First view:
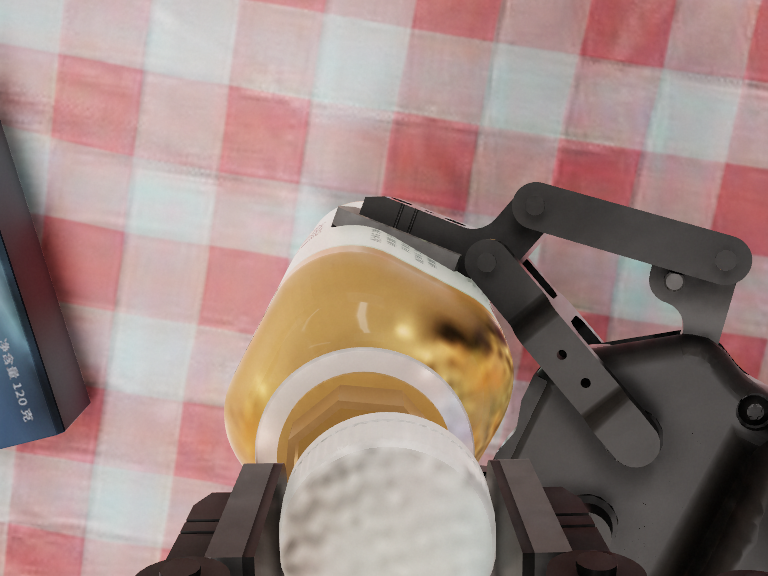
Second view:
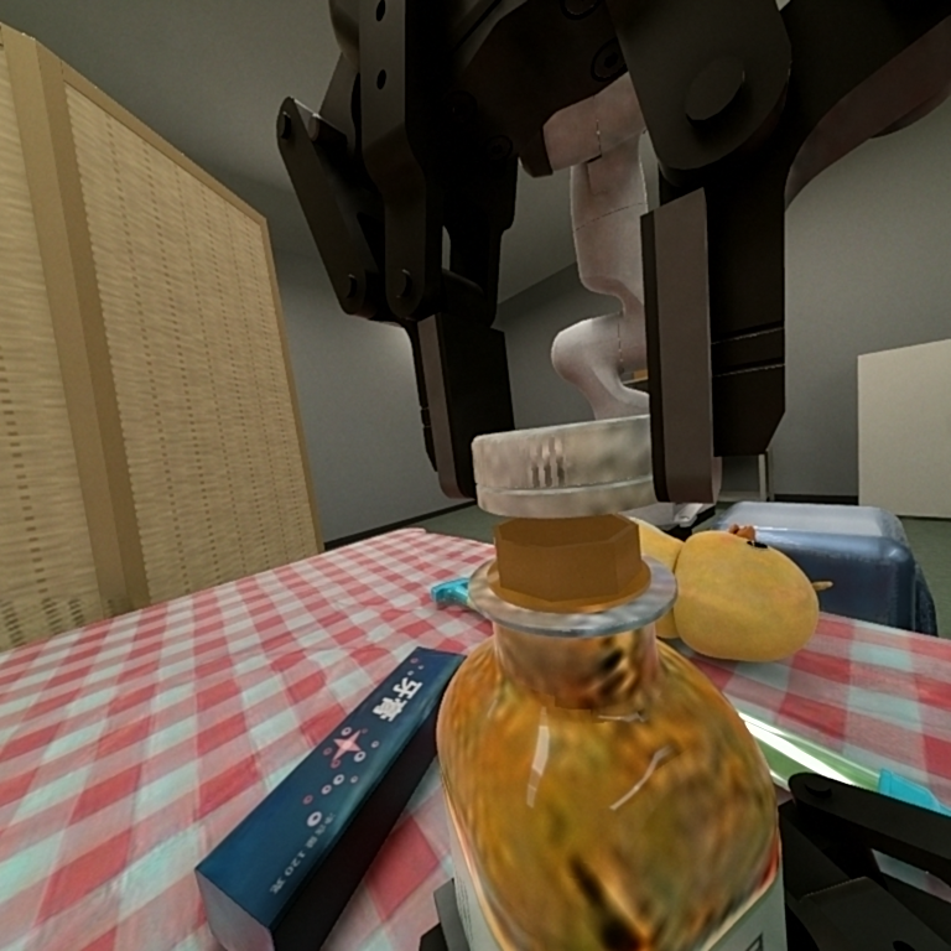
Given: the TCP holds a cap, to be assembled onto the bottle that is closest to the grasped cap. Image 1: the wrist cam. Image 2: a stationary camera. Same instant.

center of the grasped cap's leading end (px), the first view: (387, 509)
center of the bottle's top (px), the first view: (363, 477)
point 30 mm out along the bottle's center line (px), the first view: (358, 557)
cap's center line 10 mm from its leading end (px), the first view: (387, 536)
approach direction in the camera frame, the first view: [0.00, -0.19, 0.98]
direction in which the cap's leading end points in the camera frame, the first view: [0.00, -0.19, 0.98]
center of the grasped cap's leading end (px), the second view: (569, 494)
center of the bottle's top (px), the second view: (559, 524)
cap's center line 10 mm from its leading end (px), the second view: (564, 443)
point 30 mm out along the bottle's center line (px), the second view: (544, 381)
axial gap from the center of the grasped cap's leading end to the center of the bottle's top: 7.2 mm
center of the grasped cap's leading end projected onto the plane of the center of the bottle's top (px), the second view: (572, 530)
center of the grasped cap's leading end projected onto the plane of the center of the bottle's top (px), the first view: (387, 493)
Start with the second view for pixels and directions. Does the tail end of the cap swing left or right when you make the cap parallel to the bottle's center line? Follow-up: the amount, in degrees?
0°
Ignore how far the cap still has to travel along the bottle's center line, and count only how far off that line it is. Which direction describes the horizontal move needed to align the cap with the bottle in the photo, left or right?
Left
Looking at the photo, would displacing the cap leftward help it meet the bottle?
Yes
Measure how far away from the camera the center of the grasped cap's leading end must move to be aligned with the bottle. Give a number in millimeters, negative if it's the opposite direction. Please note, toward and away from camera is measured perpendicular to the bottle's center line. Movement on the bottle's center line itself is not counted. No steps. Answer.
4.5
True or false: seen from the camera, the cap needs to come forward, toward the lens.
False
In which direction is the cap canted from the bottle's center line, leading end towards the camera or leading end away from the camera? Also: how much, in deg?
0°
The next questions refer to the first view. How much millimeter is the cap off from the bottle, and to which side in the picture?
4.4 mm to the right
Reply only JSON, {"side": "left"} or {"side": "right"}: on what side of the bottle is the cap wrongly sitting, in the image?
{"side": "right"}
